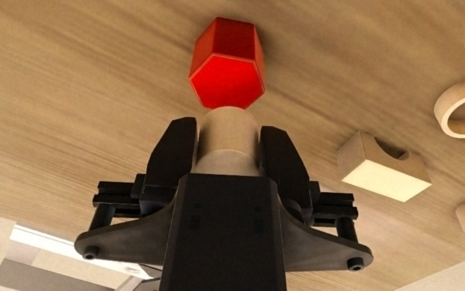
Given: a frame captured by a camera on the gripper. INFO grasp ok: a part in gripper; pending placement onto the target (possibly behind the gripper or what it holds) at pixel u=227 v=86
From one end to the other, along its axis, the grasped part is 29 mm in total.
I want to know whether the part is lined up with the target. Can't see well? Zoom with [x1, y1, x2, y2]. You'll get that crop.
[80, 10, 300, 230]
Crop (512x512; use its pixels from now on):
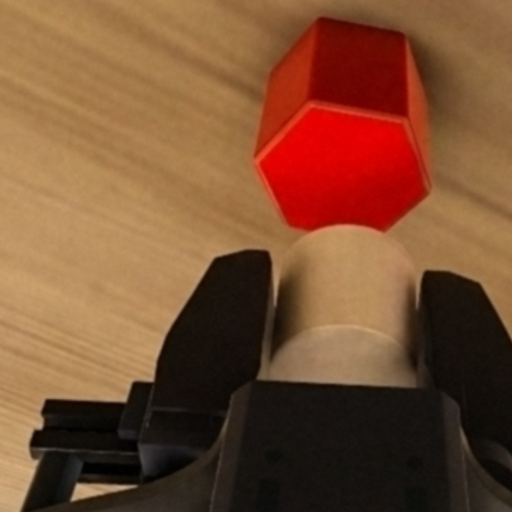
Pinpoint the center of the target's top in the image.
(343, 178)
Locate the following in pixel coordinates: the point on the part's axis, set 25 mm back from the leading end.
(343, 362)
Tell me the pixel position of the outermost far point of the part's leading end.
(344, 321)
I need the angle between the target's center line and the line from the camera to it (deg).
37°
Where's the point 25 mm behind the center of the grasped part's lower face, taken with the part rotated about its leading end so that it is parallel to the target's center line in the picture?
(342, 363)
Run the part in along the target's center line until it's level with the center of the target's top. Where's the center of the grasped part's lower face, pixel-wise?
(352, 196)
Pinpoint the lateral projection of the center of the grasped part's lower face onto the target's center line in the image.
(337, 256)
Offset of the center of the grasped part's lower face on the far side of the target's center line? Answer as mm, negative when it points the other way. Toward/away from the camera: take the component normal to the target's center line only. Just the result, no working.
5.0
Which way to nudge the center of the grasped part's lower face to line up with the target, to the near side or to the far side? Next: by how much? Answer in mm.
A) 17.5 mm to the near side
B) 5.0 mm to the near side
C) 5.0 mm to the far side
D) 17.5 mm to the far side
B
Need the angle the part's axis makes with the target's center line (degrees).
1°
